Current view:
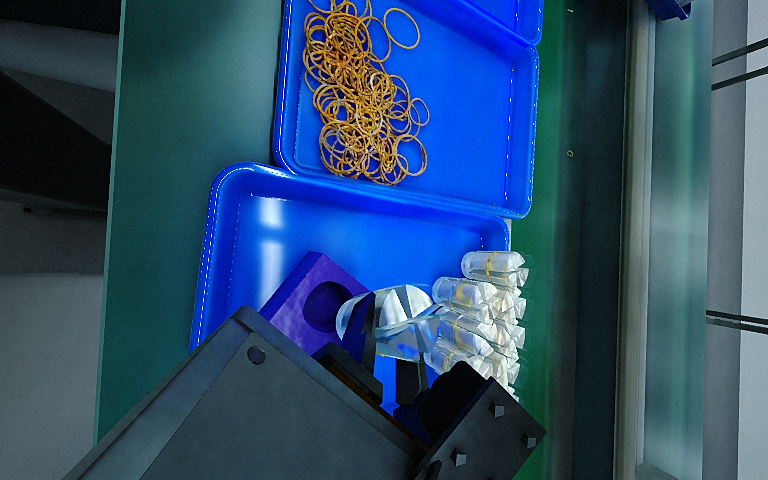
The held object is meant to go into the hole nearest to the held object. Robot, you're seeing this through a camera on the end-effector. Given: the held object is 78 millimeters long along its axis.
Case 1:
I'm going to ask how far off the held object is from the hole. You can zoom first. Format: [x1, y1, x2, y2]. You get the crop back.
[230, 240, 440, 450]
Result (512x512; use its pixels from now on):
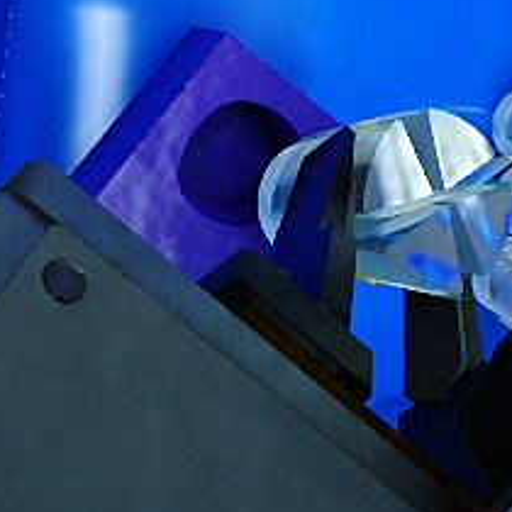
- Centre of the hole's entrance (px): (242, 163)
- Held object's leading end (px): (309, 200)
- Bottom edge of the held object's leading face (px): (316, 260)
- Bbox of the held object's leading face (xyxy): [256, 142, 358, 261]
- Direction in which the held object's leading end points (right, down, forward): [-0.54, 0.25, 0.80]
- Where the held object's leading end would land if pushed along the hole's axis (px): (289, 184)
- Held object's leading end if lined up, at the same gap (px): (259, 177)
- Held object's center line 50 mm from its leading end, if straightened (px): (383, 255)
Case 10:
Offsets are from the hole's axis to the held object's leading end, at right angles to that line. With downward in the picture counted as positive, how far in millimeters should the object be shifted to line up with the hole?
-9.3 mm
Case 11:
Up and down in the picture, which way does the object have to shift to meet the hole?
Up
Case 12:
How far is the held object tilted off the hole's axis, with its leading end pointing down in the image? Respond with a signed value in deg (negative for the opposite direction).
15
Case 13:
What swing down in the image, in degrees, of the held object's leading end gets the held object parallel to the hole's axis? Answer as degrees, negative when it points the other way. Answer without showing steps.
-15
